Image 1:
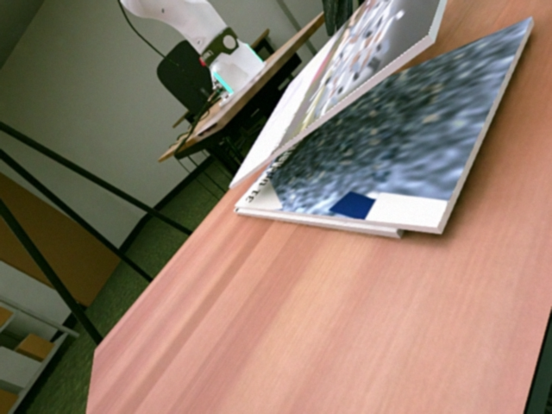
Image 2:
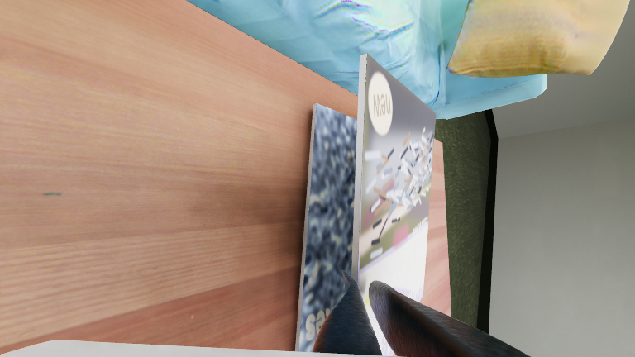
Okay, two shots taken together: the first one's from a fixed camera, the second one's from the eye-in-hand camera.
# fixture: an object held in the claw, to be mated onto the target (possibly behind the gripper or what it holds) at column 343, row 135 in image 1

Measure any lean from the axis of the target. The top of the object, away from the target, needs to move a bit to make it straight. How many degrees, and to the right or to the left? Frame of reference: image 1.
11° to the right
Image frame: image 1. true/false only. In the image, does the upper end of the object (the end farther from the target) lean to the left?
true
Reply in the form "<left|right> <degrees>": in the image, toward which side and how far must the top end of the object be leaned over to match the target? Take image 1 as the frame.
right 11
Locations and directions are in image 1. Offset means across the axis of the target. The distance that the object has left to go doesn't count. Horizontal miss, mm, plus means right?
15.7 mm
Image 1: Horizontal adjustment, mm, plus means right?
-15.7 mm
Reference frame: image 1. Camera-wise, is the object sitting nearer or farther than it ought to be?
farther
